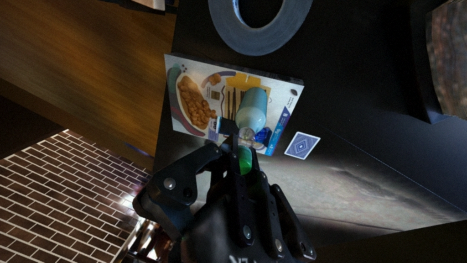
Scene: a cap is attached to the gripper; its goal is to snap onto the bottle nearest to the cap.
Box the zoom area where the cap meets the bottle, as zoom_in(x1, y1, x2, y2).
zoom_in(200, 110, 300, 210)
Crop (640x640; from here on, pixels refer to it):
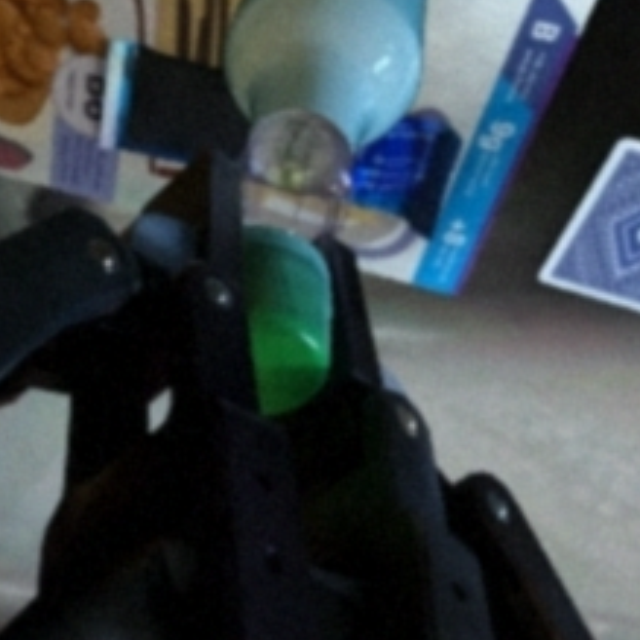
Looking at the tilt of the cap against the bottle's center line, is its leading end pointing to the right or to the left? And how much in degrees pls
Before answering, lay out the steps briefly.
Leading end at (255, 277)
10 mm back along its center line: (253, 320)
If it were straight, that would be at (244, 319)
The difference has a component of 8.9 px to the right
At about 6.0 px/mm, that's 8.9 / 6.0 = 1.5 mm
Its rear end leans asin(1.5 / 10) = 9° that way, so its leading end points to the left
So: 9° left
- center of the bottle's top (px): (274, 256)
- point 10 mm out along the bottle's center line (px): (264, 296)
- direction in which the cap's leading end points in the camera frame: [0.08, -0.59, 0.80]
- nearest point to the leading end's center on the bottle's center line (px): (268, 280)
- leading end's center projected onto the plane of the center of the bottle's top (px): (262, 253)
